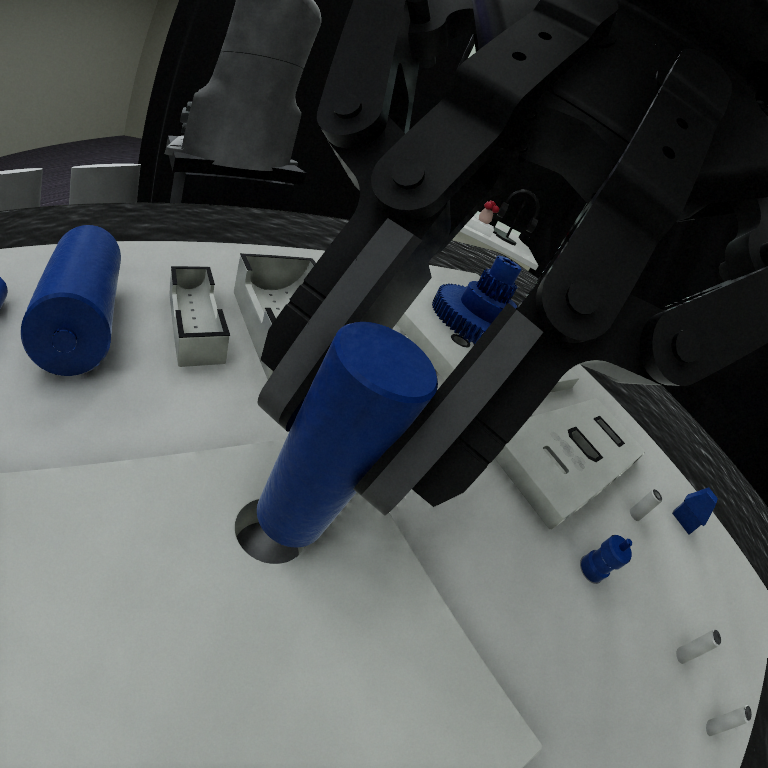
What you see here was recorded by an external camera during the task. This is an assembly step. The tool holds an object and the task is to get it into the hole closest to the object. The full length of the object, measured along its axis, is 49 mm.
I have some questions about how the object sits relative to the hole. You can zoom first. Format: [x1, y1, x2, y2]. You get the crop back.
[170, 270, 540, 640]
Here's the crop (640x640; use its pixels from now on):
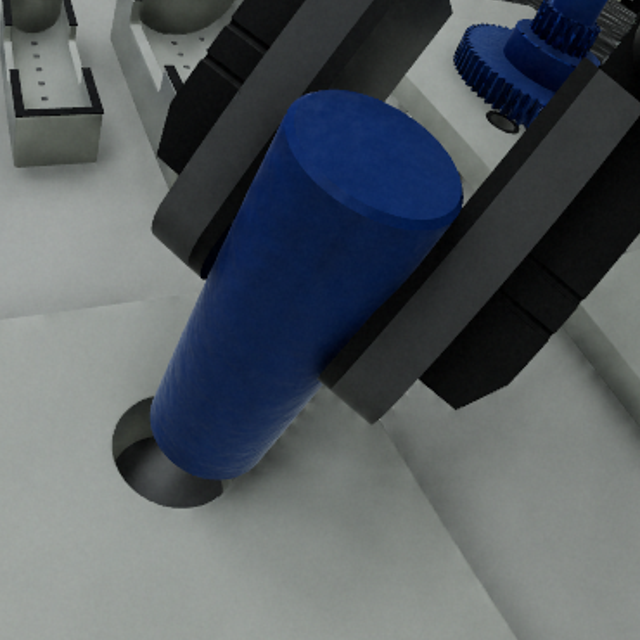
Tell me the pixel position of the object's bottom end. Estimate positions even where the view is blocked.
x=208, y=425
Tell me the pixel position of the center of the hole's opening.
x=176, y=448
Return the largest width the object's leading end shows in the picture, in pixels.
123 px
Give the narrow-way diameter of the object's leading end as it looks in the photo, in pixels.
102 px
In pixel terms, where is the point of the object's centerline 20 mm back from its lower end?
x=258, y=345
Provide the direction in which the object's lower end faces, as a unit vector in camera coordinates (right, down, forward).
[-0.45, 0.68, 0.58]
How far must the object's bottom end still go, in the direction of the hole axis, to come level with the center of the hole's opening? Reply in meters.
0.0038 m
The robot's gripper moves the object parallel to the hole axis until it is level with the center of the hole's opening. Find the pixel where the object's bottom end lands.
x=204, y=438
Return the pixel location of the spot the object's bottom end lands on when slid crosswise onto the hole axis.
x=179, y=435
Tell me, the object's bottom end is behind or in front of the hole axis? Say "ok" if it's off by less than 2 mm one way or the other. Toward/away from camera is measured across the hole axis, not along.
behind
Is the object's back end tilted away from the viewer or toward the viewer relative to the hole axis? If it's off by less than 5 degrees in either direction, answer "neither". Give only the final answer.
neither
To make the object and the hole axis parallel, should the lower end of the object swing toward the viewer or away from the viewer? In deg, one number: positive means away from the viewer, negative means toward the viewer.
-1
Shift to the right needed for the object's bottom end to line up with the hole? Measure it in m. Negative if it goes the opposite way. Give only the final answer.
-0.0032
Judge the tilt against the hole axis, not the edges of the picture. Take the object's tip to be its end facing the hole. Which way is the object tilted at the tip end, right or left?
Left
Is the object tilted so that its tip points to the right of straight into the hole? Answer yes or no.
no
